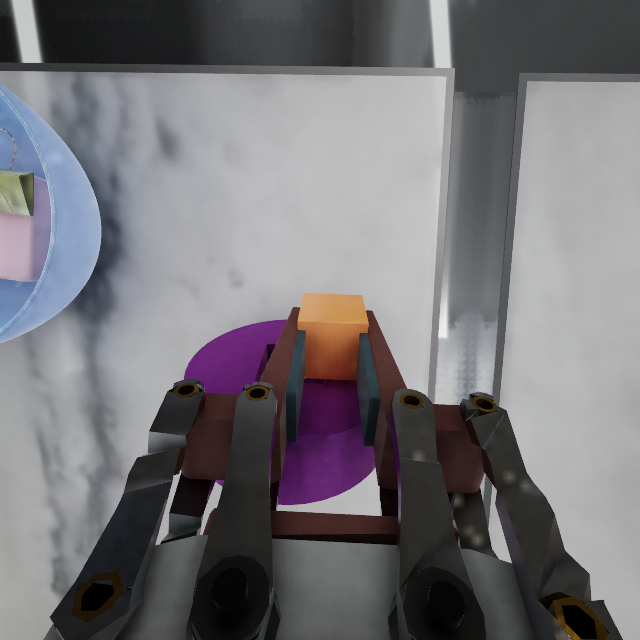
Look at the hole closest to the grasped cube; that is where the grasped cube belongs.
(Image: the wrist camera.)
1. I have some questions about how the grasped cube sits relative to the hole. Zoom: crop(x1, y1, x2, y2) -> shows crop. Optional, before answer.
crop(160, 180, 460, 480)
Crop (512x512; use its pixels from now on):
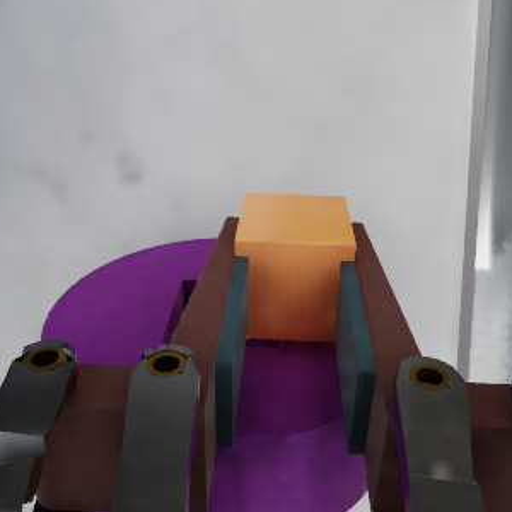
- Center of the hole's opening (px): (227, 310)
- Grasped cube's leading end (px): (290, 308)
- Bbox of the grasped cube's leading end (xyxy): [234, 278, 346, 343]
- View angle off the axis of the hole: 57.4 degrees
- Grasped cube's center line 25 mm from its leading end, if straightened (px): (295, 223)
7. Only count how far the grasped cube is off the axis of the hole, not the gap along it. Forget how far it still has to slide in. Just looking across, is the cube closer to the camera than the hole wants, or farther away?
closer
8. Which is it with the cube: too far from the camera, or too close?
Too close to the camera, 1.3 mm.
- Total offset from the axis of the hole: 17.2 mm
